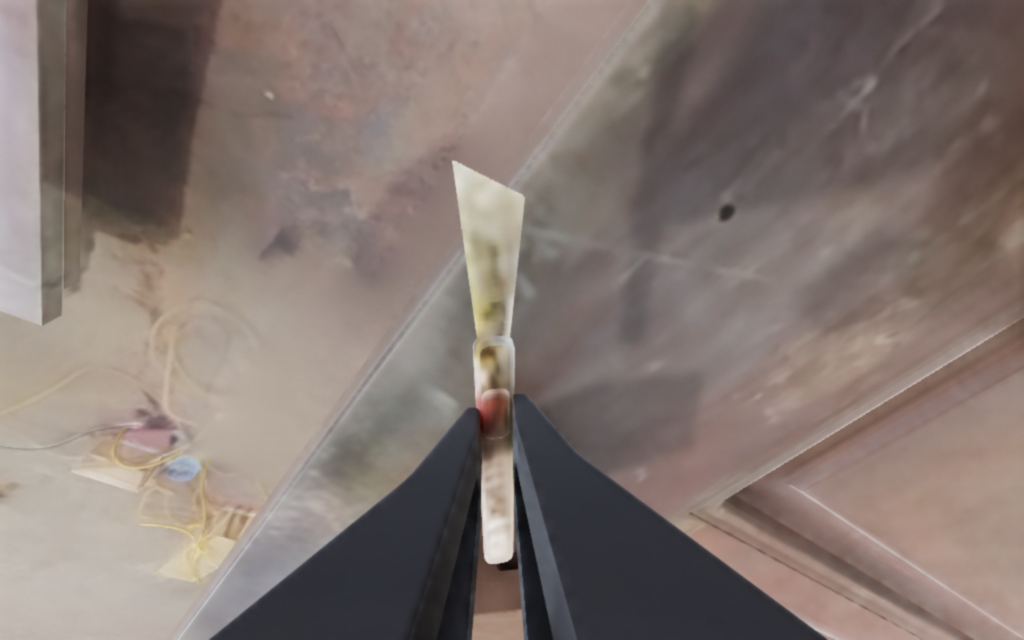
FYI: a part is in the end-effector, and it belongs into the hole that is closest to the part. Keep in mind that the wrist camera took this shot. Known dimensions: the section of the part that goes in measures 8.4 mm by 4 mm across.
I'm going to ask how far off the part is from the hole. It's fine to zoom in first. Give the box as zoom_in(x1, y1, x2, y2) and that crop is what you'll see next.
zoom_in(400, 410, 630, 640)
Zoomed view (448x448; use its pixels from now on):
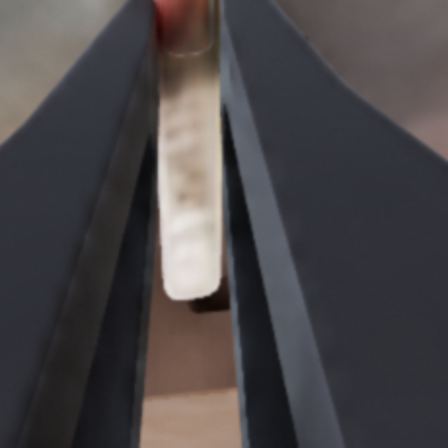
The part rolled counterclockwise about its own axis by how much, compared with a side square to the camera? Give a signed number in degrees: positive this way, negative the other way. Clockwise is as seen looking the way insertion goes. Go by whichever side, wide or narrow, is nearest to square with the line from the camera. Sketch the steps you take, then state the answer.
Across its leading end, its midline runs from [167, 292] to [216, 284]
Square to the camera, that would run from [167, 290] to [217, 287]
So it's rolled about 6° counterclockwise
So: 6
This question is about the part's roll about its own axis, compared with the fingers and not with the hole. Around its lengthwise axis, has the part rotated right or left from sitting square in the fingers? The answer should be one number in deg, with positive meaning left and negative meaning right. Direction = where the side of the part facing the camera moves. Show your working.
Across its leading end, its midline runs from [167, 292] to [216, 284]
Square in the fingers, that would run from [167, 289] to [217, 288]
So it's rolled about 7° right
So: -7
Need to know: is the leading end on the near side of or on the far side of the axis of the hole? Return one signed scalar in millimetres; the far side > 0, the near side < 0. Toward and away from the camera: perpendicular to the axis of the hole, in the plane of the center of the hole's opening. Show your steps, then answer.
Leading end at [192, 288], hole at [216, 293]
Gap along the axis ≈ 19.3 mm
Pushed straight in, it lands at [209, 352]
Its miss has a component of 52.2 px to the near side
Scale that way ≈ 6.26 px/mm
Offset = 52.2 / 6.26 = 8.3 mm
So: -8.3
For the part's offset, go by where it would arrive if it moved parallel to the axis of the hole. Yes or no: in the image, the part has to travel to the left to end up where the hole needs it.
No
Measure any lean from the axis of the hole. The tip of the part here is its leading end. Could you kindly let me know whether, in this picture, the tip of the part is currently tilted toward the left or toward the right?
The tip is tilted toward the left.
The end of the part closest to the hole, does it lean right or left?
It leans left.
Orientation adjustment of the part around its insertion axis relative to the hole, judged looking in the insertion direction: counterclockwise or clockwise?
clockwise
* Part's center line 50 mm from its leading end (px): [185, 39]
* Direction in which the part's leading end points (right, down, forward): [0.00, 0.88, 0.48]
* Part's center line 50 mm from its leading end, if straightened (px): [127, 58]
